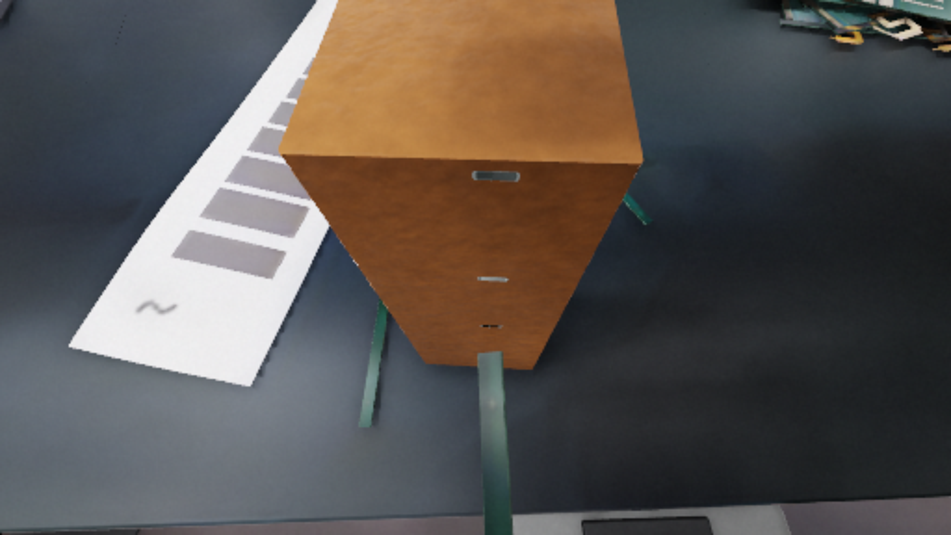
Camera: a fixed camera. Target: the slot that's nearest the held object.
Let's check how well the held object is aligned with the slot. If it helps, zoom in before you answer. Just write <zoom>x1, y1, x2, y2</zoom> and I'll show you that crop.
<zoom>360, 250, 640, 530</zoom>
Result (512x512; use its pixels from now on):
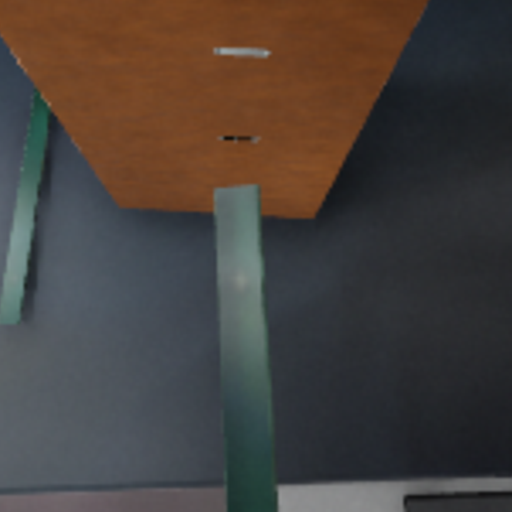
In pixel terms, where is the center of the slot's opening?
(242, 52)
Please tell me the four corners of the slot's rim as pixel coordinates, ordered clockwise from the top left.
(217, 48), (266, 50), (266, 56), (217, 53)
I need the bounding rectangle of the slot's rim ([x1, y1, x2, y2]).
[217, 48, 266, 56]
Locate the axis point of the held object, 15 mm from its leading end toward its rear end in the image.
(244, 338)
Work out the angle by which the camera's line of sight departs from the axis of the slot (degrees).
65
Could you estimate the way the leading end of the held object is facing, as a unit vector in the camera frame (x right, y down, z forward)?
[-0.04, -0.94, 0.34]
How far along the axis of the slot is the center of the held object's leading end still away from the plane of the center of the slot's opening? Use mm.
16.1 mm
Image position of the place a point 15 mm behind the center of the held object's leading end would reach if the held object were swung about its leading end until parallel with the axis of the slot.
(229, 339)
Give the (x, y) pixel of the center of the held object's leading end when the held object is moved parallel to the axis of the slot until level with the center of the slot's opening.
(242, 51)
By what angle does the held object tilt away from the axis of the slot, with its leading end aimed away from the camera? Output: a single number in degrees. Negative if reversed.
-7
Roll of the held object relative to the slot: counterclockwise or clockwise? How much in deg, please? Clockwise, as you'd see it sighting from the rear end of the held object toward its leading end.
Hard to tell from this view: probably between 6° clockwise and 27° counterclockwise. I'd look again from closer, or from another side.
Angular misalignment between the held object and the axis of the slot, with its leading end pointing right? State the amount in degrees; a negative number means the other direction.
-5
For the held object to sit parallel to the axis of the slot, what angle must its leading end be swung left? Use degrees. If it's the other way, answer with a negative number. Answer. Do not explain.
-5
